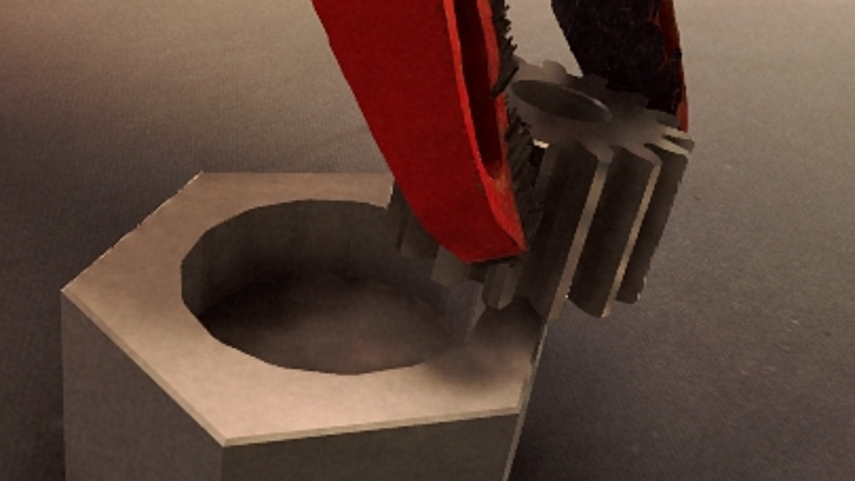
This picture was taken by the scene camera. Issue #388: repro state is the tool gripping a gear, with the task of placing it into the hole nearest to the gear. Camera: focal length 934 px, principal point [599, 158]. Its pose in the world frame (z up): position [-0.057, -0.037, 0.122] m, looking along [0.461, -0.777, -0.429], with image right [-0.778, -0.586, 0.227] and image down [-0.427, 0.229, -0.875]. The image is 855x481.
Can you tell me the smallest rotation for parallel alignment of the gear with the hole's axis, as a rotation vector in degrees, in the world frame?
[-7, 0, 0]
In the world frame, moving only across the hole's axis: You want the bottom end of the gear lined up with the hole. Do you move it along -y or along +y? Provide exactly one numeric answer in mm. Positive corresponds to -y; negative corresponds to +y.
-23.8
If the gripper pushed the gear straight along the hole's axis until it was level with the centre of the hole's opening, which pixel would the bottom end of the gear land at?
[512, 267]
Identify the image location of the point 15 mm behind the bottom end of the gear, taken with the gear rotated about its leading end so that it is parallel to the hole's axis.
[536, 163]
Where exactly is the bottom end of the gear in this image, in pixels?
[517, 245]
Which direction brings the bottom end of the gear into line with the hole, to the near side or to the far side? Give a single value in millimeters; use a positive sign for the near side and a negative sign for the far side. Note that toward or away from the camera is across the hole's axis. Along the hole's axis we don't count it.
9.5
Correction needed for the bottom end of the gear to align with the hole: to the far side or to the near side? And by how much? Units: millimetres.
9.5 mm to the near side
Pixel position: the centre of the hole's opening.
[340, 275]
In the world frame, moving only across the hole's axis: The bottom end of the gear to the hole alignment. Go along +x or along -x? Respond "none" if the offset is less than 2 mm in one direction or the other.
+x
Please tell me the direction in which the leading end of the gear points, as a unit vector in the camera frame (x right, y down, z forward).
[-0.29, 0.90, 0.33]
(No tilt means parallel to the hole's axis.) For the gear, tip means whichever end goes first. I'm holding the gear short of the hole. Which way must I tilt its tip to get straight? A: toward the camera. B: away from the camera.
B
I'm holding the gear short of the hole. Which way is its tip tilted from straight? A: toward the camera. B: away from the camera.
A
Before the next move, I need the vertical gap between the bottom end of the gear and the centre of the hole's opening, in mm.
4.2
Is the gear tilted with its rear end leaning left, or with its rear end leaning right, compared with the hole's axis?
Right
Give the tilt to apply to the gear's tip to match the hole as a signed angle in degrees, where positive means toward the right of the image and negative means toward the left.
+4°
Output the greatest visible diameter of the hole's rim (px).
306
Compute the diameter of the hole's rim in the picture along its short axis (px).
173
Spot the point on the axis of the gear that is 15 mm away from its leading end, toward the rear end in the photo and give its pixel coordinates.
[543, 161]
